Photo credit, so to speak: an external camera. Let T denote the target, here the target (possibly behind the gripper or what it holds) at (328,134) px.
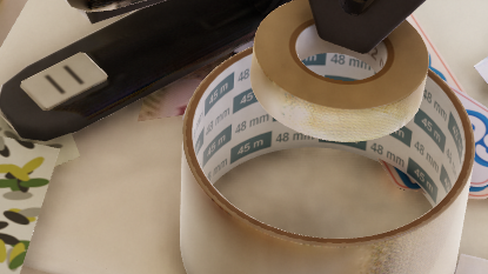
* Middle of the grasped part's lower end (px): [336, 83]
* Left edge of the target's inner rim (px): [193, 120]
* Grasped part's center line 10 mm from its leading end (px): [340, 55]
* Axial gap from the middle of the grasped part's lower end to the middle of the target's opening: 18.6 mm
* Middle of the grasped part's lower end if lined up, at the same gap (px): [332, 87]
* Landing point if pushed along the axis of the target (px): [331, 130]
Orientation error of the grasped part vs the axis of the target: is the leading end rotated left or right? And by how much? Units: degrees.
Left, 2.7 degrees
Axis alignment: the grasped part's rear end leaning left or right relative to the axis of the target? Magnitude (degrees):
Right, 2.7 degrees
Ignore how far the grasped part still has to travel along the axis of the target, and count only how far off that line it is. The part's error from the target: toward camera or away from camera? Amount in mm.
Away from camera, 1.6 mm.
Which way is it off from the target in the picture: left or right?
Right
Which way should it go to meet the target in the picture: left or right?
Left
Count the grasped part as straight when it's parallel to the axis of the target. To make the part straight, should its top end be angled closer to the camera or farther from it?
It should be angled closer to the camera.
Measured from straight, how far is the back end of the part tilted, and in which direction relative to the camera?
3.8°, away from the camera
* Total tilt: 4.7 degrees
